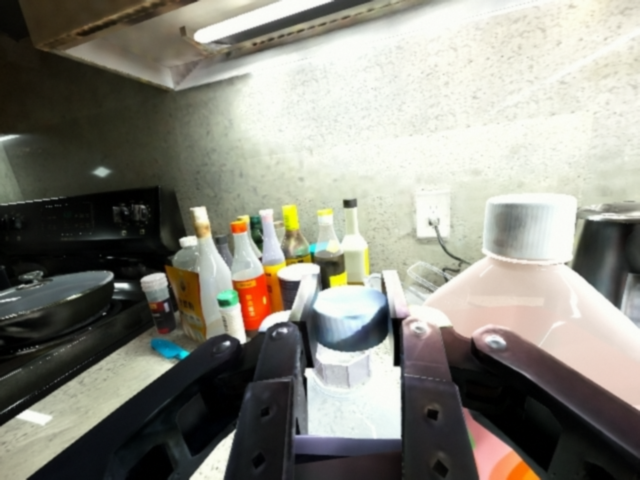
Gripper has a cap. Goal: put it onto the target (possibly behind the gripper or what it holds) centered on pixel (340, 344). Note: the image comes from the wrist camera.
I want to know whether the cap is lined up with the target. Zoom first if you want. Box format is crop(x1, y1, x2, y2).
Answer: crop(300, 250, 440, 390)
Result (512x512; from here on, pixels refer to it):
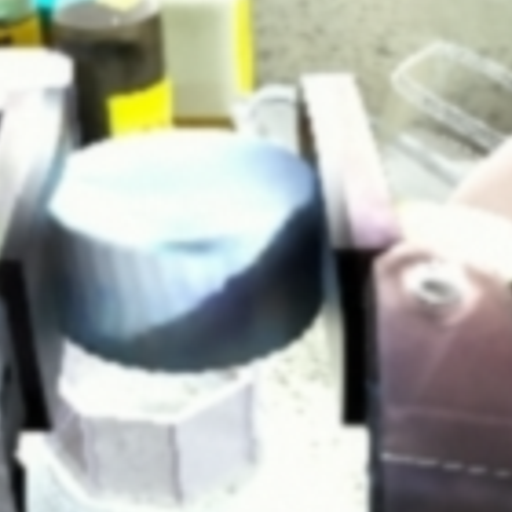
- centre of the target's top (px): (147,345)
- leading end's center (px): (183,290)
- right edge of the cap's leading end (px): (322,281)
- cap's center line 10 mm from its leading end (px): (177,211)
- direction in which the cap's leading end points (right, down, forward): [0.09, 0.98, 0.19]
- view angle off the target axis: 54°
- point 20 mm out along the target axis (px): (133,194)
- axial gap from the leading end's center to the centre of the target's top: 7 mm
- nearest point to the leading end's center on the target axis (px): (143,294)
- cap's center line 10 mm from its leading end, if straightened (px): (176,214)
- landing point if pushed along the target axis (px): (187,341)
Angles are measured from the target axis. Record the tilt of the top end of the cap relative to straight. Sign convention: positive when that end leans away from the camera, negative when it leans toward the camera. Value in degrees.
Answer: 3°
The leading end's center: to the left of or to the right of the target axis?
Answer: right
